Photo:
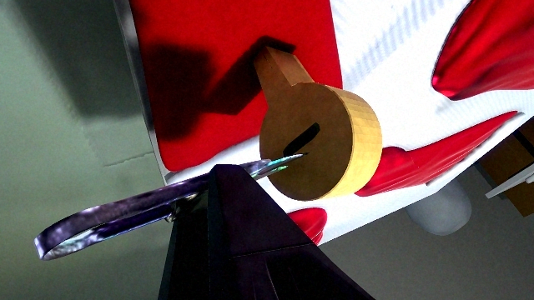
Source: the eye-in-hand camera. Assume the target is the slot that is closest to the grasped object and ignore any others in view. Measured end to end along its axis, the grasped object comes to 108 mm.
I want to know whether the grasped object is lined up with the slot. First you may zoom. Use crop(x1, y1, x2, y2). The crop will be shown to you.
crop(230, 80, 380, 230)
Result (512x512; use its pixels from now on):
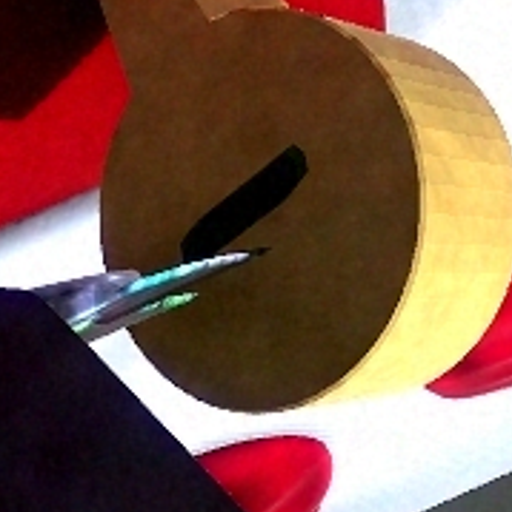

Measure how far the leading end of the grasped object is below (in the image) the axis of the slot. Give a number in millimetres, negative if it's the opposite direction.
+8.1

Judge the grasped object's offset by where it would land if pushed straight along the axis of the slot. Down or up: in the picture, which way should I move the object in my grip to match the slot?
up

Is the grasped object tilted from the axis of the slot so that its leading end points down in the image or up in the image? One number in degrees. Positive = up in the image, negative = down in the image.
+11

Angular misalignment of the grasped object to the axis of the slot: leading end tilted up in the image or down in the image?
up

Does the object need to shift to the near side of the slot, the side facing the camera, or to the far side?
far

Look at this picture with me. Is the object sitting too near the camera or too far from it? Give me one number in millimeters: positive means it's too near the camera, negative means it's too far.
+4.5 mm

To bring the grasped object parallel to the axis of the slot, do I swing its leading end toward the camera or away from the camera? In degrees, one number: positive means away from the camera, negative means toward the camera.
-5

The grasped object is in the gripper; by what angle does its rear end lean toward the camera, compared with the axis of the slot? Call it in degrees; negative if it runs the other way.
+5

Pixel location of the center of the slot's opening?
[241, 209]

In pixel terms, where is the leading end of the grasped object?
[238, 269]

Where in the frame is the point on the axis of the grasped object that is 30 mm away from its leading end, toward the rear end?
[93, 318]

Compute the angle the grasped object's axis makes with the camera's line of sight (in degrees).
36°

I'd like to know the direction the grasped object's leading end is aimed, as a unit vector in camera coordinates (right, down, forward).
[0.62, -0.17, 0.76]

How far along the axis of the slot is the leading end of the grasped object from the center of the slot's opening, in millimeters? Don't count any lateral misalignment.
5.8 mm

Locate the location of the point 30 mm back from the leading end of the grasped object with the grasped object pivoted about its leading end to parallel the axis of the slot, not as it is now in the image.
[76, 267]

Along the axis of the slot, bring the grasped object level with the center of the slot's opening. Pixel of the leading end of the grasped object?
[265, 269]
